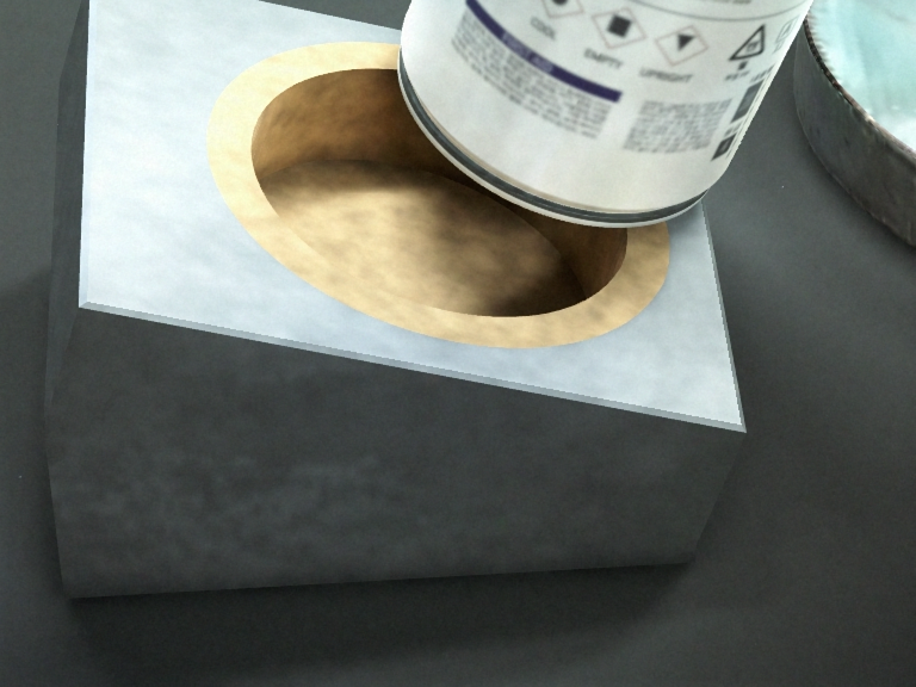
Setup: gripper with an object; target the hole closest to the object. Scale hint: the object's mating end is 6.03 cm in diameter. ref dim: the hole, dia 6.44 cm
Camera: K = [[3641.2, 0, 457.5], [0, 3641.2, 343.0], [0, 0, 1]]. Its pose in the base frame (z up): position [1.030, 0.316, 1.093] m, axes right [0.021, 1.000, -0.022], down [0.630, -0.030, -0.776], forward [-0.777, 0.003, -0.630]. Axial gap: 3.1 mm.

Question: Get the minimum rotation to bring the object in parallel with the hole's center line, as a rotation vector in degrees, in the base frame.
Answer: [2, -5, 1]
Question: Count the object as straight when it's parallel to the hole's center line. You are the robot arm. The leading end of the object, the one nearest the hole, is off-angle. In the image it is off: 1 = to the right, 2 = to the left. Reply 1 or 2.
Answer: 2
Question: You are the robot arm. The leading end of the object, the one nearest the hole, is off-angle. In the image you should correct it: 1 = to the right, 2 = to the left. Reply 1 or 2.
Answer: 1
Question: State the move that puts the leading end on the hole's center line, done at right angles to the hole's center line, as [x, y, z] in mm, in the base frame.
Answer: [26.1, -19.5, 6.2]
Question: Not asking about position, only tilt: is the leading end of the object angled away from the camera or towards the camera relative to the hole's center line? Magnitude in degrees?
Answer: 4° away
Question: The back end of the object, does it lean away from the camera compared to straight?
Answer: No
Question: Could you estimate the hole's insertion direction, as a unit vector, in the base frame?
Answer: [0.00, -0.30, -0.95]
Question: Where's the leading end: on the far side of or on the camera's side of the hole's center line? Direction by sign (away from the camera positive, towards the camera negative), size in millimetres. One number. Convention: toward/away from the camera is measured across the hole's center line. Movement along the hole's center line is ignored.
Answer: 30
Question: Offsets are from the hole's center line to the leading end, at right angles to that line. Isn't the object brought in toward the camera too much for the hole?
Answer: No
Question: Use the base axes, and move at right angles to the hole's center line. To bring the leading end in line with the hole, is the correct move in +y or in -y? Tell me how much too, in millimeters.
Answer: 19 mm -y
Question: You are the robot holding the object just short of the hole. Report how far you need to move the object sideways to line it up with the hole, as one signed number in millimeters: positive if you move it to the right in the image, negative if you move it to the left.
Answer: -14 mm
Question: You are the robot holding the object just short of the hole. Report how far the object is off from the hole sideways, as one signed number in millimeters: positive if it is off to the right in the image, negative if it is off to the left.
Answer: +14 mm
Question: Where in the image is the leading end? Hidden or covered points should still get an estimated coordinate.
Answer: (558, 108)
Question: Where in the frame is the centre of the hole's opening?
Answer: (441, 188)
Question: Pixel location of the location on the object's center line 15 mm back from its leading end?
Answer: (588, 44)
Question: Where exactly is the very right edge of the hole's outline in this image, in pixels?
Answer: (625, 256)
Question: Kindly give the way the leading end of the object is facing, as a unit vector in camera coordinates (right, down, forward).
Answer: [-0.32, 0.68, 0.65]
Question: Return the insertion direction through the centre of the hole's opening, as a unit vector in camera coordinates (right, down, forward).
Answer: [-0.28, 0.75, 0.60]
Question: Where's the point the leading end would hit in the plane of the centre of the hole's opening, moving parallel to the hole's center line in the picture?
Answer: (553, 123)
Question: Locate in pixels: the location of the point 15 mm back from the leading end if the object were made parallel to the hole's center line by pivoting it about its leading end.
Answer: (585, 38)
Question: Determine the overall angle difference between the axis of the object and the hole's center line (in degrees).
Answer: 5
